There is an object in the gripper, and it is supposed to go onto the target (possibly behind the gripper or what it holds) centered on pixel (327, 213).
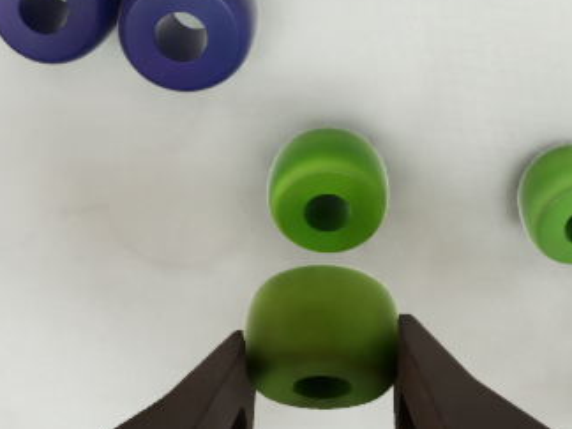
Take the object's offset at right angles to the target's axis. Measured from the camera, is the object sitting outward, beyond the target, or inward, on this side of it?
Inward
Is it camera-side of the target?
Yes.
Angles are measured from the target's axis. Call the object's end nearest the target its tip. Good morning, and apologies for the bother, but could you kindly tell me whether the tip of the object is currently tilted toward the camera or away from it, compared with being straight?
Toward
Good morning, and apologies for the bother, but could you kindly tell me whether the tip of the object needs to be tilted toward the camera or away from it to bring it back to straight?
Away
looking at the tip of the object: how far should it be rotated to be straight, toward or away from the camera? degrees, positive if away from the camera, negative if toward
+17°
